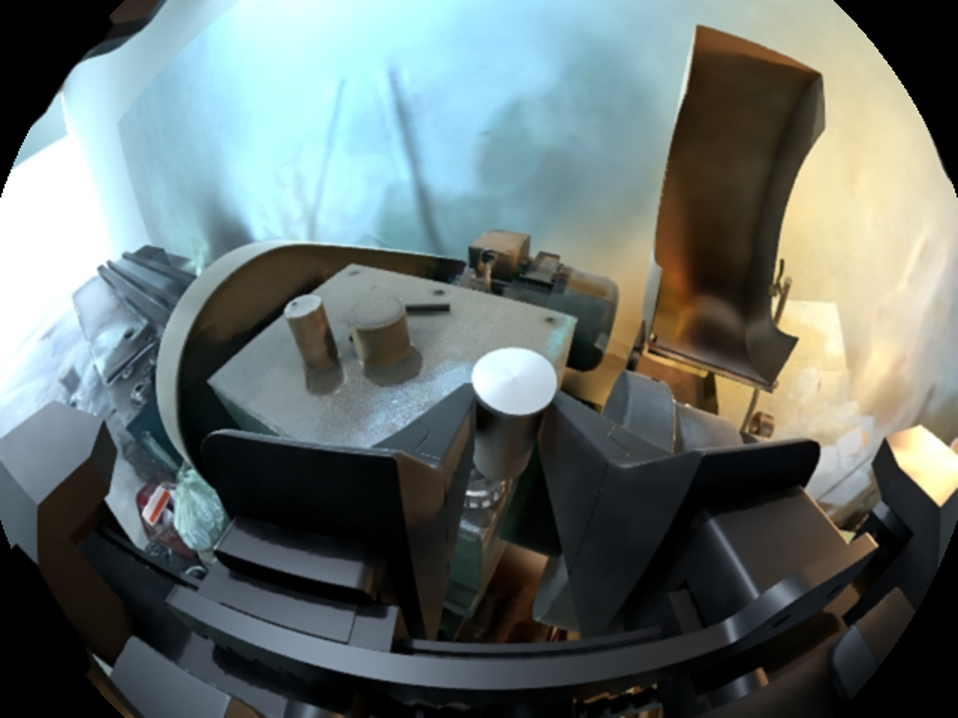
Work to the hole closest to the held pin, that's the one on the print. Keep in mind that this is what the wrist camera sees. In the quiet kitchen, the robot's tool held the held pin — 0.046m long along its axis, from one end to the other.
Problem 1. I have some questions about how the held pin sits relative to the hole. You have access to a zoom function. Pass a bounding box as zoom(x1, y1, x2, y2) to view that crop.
zoom(380, 310, 620, 550)
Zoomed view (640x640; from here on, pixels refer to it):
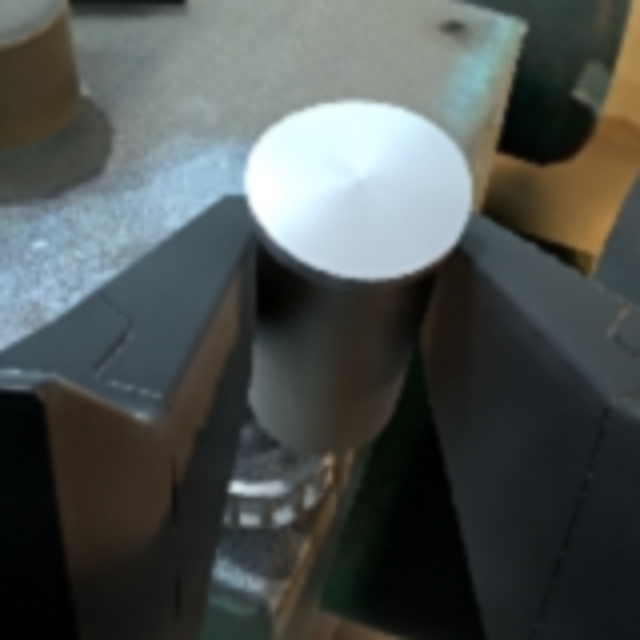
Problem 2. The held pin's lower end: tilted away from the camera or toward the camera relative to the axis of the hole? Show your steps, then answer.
Lower end at [322, 390]
30 mm back along its center line: [344, 270]
If it were straight, that would be at [337, 250]
The difference has a component of 19.5 px toward the camera
At about 7.1 px/mm, that's 19.5 / 7.1 = 2.7 mm
Its rear end leans asin(2.7 / 30) = 5° that way, so its lower end points away from the camera
Answer: away
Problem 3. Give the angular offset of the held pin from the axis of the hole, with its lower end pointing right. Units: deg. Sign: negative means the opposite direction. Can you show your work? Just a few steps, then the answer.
Lower end at [322, 390]
30 mm back along its center line: [344, 270]
If it were straight, that would be at [337, 250]
The difference has a component of 7.2 px right
At about 9.2 px/mm, that's 7.2 / 9.2 = 0.8 mm
Its rear end leans asin(0.8 / 30) = 2° that way, so its lower end points left
Answer: -2
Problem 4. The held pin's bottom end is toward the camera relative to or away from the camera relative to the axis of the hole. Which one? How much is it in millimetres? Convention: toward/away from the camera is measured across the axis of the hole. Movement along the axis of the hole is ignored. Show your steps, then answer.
Lower end at [322, 390], hole at [253, 422]
Gap along the axis ≈ 12.2 mm
Pushed straight in, it lands at [317, 432]
Its miss has a component of 6.9 px toward the camera
Scale that way ≈ 5.91 px/mm
Offset = 6.9 / 5.91 = 1.2 mm
Answer: toward, 1.2 mm
